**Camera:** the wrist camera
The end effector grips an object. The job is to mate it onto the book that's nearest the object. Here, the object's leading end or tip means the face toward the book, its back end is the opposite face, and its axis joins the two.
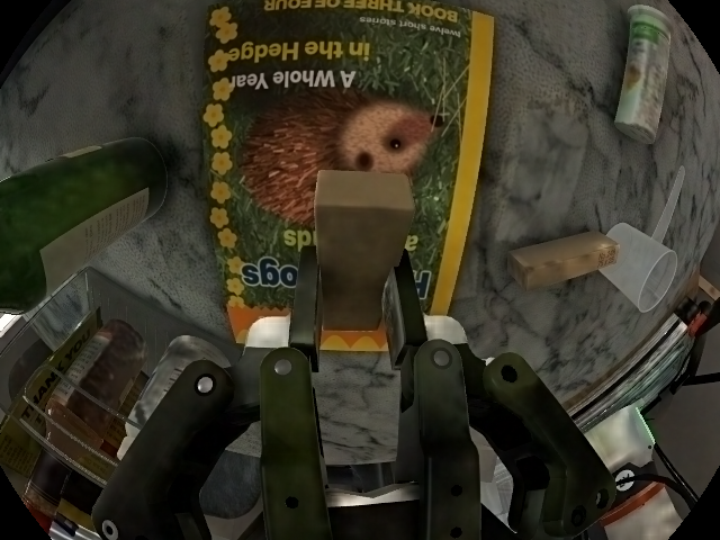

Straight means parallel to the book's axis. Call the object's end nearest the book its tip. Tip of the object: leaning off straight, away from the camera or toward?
Toward

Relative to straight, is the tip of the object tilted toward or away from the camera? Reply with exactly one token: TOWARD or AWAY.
TOWARD

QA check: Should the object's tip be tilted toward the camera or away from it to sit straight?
The tip should be tilted 25° away from the camera.

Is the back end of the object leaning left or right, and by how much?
Right, 3°

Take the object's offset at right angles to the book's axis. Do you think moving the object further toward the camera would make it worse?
No

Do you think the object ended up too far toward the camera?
No

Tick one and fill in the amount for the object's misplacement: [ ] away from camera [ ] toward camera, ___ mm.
Away from camera, 13.7 mm

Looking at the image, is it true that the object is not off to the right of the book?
No

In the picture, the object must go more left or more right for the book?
More left

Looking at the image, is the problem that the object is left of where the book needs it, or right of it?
It's right of it.
